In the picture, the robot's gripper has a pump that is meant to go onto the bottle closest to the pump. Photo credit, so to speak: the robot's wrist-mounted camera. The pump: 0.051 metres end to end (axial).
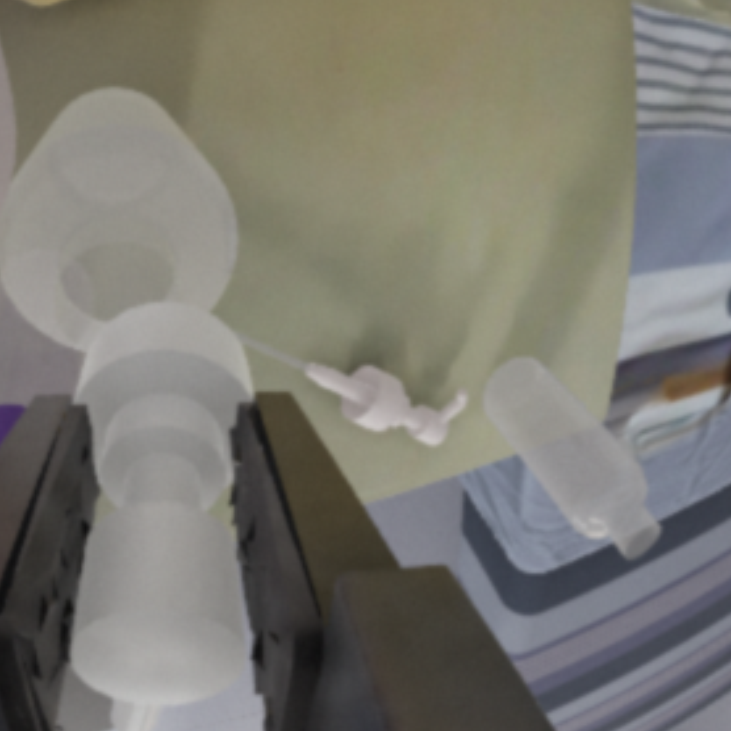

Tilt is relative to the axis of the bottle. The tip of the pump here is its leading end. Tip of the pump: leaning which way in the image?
Right
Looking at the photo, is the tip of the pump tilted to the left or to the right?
To the right.
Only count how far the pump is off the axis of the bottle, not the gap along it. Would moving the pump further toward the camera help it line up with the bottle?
Yes
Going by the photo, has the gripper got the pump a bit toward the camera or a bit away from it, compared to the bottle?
A bit away from the camera, 11.8 mm.
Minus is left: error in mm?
5.7 mm
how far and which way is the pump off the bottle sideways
5.7 mm right
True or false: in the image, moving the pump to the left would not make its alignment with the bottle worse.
True
